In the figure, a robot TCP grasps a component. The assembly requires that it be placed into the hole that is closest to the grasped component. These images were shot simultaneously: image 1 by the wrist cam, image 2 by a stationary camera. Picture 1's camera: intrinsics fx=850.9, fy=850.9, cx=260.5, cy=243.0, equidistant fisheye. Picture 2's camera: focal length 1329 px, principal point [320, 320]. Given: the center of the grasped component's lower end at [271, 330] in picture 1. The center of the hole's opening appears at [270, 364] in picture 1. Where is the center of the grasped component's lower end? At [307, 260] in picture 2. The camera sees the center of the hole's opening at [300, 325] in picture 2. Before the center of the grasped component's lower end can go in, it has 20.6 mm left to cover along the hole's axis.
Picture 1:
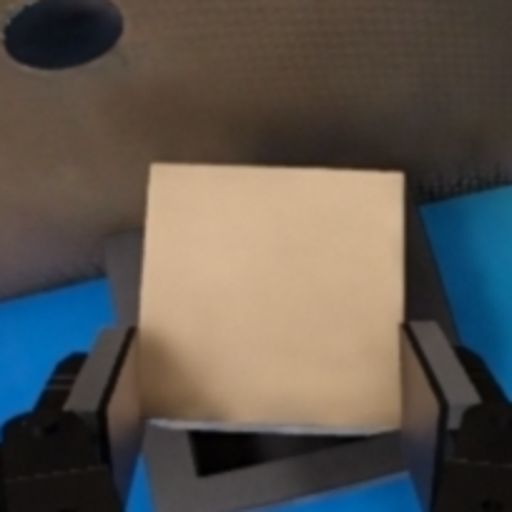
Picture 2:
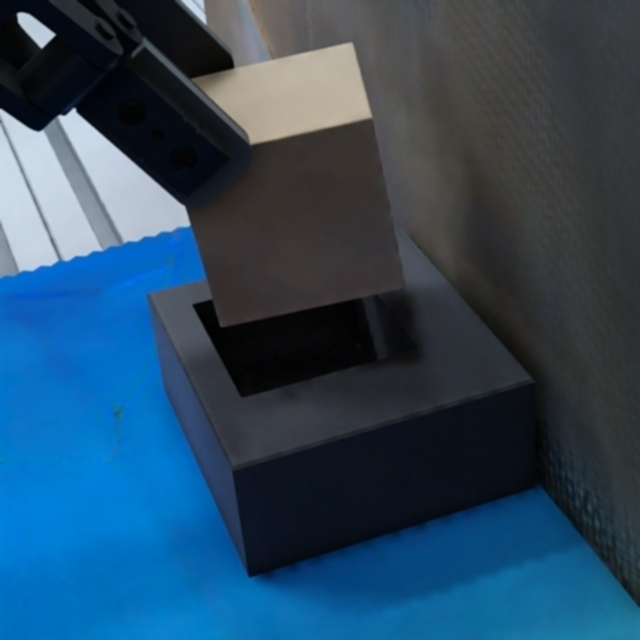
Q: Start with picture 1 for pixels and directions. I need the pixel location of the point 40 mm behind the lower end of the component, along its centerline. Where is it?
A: [272, 300]
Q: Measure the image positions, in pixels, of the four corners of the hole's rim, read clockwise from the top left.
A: [158, 296], [338, 256], [386, 433], [197, 478]
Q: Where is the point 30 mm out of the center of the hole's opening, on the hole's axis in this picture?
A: [272, 335]
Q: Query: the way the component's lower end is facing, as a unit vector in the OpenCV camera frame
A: [0.01, 0.25, 0.97]
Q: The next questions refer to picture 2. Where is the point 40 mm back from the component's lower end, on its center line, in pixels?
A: [274, 128]
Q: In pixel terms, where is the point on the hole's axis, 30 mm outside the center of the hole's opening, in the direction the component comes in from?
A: [290, 232]
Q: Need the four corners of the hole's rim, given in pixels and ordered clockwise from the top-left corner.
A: [191, 304], [352, 262], [418, 348], [241, 398]
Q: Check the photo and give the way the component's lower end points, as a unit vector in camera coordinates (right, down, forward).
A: [0.20, 0.81, 0.54]
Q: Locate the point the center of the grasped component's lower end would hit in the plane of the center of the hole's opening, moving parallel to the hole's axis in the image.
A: [313, 323]
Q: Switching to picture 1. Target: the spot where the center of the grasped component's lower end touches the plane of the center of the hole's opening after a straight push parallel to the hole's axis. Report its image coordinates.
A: [270, 351]
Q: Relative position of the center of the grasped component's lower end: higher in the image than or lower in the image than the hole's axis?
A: higher
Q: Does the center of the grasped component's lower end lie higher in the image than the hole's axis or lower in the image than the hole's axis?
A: higher
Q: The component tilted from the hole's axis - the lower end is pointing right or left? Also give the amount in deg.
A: right, 1 deg
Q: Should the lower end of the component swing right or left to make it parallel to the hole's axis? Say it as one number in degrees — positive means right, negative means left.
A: -1
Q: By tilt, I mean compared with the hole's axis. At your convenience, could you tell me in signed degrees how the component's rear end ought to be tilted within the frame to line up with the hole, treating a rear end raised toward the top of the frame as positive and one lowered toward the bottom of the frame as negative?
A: +7°
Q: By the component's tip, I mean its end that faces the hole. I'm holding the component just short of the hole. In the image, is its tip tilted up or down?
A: Up
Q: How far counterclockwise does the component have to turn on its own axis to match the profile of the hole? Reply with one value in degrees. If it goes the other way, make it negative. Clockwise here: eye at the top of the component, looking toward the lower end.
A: 15
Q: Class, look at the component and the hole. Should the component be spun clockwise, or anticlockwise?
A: anticlockwise
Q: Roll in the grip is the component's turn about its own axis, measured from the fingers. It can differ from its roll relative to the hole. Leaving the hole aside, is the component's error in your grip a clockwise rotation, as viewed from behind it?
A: Yes
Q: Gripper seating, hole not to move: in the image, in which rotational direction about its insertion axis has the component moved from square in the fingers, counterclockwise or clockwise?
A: Clockwise
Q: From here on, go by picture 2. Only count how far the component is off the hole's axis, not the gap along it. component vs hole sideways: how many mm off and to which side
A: 3.6 mm, right
